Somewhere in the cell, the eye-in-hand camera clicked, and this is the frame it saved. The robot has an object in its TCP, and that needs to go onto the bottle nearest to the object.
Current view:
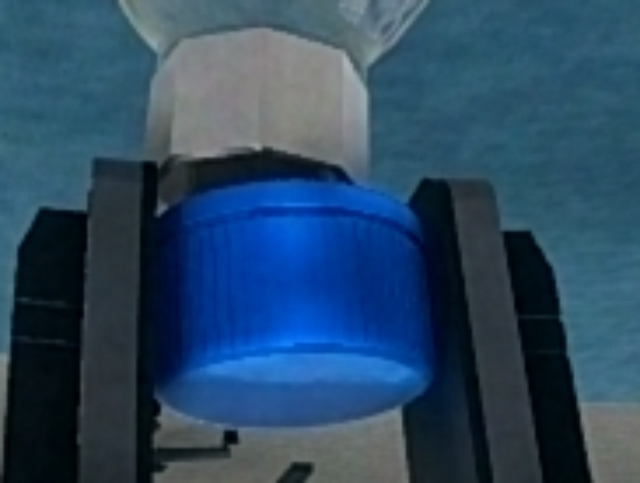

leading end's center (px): [282, 242]
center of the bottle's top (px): [253, 198]
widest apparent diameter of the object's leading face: 278 px
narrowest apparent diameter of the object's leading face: 115 px
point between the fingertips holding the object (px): [282, 256]
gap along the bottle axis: 4.1 mm
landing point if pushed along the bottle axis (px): [283, 209]
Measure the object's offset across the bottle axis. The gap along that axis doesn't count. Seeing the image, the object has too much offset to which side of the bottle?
The right
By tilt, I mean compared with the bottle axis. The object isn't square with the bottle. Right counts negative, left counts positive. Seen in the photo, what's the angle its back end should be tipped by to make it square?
5.2°
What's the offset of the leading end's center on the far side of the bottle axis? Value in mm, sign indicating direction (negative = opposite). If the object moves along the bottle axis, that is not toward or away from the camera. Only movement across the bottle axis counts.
2.2
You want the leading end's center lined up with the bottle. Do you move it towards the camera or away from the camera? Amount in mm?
towards, 2.2 mm
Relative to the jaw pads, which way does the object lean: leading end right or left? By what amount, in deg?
left, 0.7 degrees
